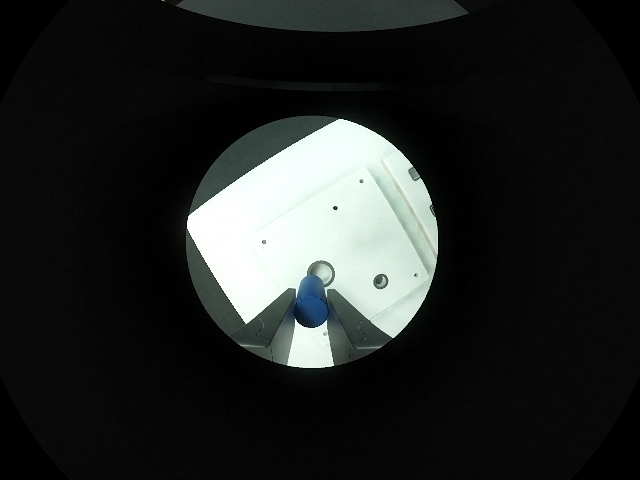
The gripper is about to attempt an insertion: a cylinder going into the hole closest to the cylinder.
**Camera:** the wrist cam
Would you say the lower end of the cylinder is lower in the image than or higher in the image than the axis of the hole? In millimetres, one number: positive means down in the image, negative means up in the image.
2.3
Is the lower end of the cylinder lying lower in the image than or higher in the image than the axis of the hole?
lower
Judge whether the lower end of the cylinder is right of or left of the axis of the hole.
left
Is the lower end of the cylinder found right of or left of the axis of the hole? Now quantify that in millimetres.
left, 6.9 mm
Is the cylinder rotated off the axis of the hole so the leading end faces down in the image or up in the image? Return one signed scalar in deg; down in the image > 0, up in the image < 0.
-1
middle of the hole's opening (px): [320, 274]
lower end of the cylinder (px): [311, 286]
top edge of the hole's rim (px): [320, 263]
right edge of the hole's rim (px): [331, 274]
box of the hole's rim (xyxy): [310, 263, 331, 284]
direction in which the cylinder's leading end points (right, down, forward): [-0.03, -0.05, 1.00]
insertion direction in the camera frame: [-0.02, -0.04, 1.00]
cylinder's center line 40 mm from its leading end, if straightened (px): [311, 305]
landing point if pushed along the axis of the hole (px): [312, 277]
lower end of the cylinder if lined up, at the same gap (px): [322, 283]
